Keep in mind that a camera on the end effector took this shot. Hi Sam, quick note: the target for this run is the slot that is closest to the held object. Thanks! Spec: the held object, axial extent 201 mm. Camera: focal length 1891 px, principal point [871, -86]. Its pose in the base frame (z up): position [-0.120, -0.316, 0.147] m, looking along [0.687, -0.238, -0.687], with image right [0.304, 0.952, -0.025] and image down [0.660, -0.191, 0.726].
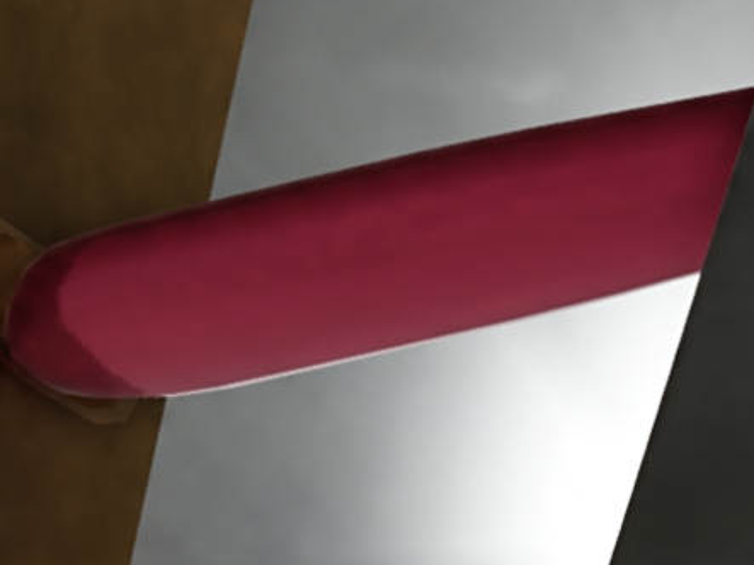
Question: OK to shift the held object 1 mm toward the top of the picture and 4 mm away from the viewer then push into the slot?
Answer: No. Swing the held object's tail end 3.3° toward the bottom of the picture and 2.5° toward the viewer, pivoting on its leading end. Then make that move, and push it straight in.
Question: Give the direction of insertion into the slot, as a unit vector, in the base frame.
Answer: [0.00, -1.00, 0.00]
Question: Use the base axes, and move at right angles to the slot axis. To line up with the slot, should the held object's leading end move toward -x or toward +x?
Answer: +x
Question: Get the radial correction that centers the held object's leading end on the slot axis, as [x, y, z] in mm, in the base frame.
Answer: [2.5, 0.0, -3.6]
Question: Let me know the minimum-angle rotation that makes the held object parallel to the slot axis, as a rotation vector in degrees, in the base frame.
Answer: [4, 0, 0]
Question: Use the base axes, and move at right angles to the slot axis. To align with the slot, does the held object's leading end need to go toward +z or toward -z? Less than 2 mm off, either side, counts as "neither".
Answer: -z
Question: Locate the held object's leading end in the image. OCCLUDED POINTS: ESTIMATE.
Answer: [25, 343]
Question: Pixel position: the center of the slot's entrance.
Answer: [47, 322]
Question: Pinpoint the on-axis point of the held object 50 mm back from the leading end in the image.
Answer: [610, 208]
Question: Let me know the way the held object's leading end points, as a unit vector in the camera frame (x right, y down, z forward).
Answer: [-0.95, 0.24, 0.19]
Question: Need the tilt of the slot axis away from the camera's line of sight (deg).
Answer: 51.4°
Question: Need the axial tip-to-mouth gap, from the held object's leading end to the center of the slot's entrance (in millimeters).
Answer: 1 mm
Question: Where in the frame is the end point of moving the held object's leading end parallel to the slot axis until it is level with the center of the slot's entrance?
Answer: [14, 345]
